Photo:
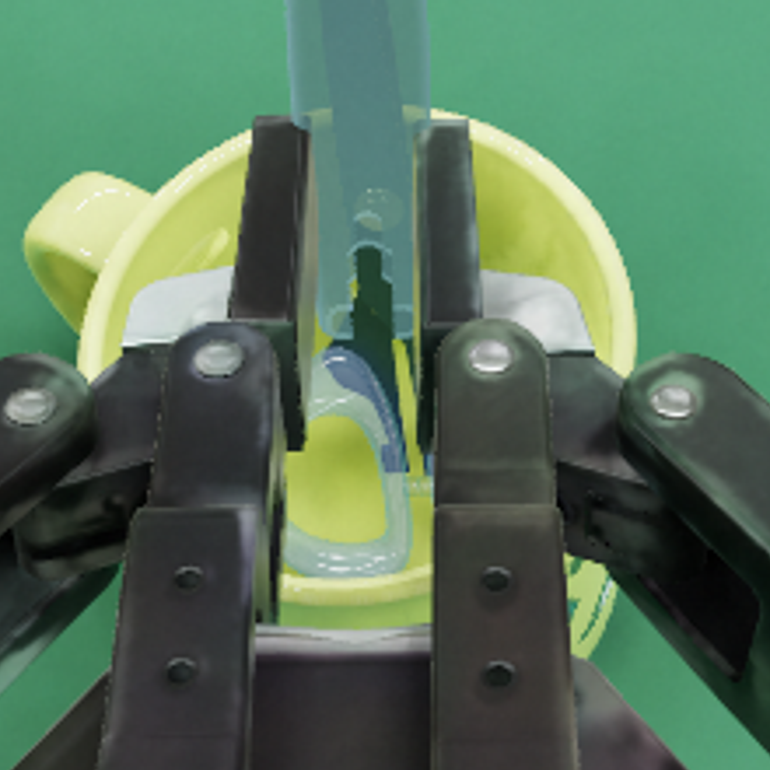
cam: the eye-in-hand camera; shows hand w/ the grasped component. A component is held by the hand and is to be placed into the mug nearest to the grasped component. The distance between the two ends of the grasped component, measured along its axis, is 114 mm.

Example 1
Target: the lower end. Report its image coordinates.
[373, 321]
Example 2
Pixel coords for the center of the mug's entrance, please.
[352, 327]
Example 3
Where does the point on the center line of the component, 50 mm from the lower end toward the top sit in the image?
[362, 129]
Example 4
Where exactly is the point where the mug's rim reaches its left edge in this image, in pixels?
[97, 398]
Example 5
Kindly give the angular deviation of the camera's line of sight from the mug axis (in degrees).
29°
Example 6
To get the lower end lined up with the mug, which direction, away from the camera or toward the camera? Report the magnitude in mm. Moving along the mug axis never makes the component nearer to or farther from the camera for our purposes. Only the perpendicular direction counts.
away, 1.1 mm
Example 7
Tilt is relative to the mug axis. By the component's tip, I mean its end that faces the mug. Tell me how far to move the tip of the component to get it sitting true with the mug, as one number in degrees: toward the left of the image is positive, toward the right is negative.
-6°
